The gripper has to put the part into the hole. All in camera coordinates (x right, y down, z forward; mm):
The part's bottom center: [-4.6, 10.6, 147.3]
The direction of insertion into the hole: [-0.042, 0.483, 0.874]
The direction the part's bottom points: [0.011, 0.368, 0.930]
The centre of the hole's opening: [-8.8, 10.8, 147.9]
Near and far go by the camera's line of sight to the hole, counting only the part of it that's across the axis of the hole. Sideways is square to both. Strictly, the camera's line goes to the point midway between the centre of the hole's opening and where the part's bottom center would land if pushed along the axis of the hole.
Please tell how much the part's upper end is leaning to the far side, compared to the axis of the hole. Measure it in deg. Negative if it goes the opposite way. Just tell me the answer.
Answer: -7

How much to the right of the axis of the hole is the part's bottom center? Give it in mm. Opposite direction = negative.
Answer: 4

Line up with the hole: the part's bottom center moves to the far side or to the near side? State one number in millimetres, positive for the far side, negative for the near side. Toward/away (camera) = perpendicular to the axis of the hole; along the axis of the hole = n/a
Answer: 0

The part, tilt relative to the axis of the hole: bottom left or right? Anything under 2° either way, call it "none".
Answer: Right
